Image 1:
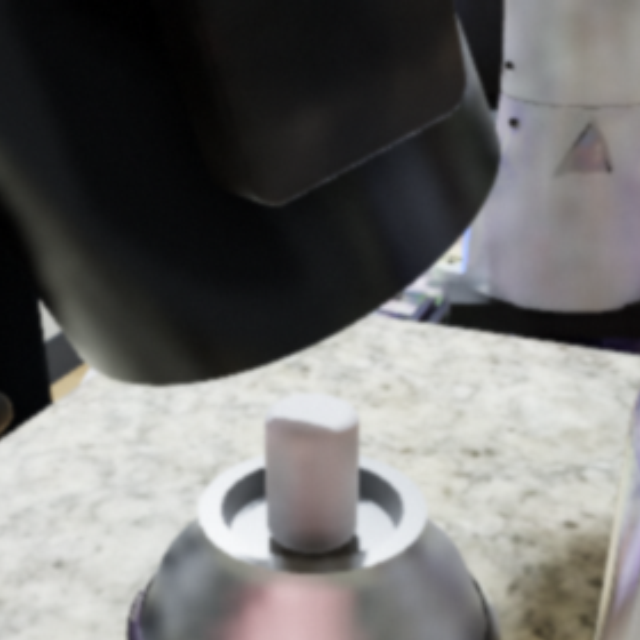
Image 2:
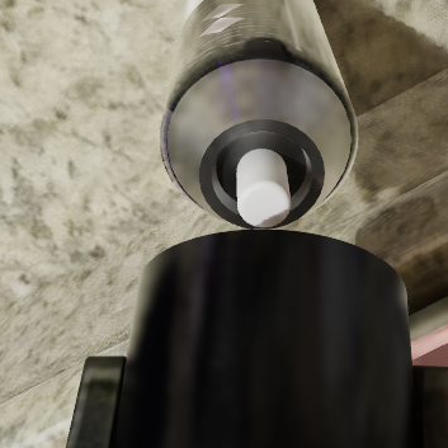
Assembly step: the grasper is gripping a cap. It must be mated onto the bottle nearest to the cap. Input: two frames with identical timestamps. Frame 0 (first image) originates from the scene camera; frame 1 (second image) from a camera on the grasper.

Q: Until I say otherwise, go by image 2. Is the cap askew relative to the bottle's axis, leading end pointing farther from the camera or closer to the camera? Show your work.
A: Leading end at (271, 297)
20 mm back along its center line: (267, 400)
If it were straight, that would be at (277, 371)
The difference has a component of 37.0 px farther from the camera
At about 4.33 px/mm, that's 37.0 / 4.33 = 8.5 mm
Its back end leans asin(8.5 / 20) = 25° that way, so its leading end points closer to the camera
Answer: Closer
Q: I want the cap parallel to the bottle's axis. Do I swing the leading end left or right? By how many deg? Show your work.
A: Leading end at (271, 297)
20 mm back along its center line: (267, 400)
If it were straight, that would be at (277, 371)
The difference has a component of 11.9 px left
At about 5.77 px/mm, that's 11.9 / 5.77 = 2.1 mm
Its back end leans asin(2.1 / 20) = 6° that way, so its leading end points right
Answer: Left, 6 degrees
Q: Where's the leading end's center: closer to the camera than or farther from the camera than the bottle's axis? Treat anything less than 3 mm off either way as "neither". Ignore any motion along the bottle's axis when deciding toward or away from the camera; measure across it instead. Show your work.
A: Image 2: leading end at (271, 297), bottle at (264, 207)
Image 1: leading end at (274, 226), bottle at (311, 410)
Let g be the gap along the axis, d the offset away from image 2's camera, and s the offset to the right in image 2
s ≈ 0.0 mm
In image 2 it looks 17.5 mm out along the axis: 0.52 g + 0.85 d = 17.5
In image 1 it looks 20.5 mm out along the axis: 0.89 g - 0.3 d - 0.35 s = 20.5
Solving: g = 24.8 mm, d = 5.4 mm
Answer: Farther
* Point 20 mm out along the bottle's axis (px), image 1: (311, 258)
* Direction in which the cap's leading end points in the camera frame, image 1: [0.42, 0.71, 0.57]
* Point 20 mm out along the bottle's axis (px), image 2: (268, 260)
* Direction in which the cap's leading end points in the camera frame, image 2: [0.04, -0.79, 0.62]
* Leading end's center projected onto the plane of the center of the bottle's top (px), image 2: (265, 227)
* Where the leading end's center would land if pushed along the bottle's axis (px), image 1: (278, 423)
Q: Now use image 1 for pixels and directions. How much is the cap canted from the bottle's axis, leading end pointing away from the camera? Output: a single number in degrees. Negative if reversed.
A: 12
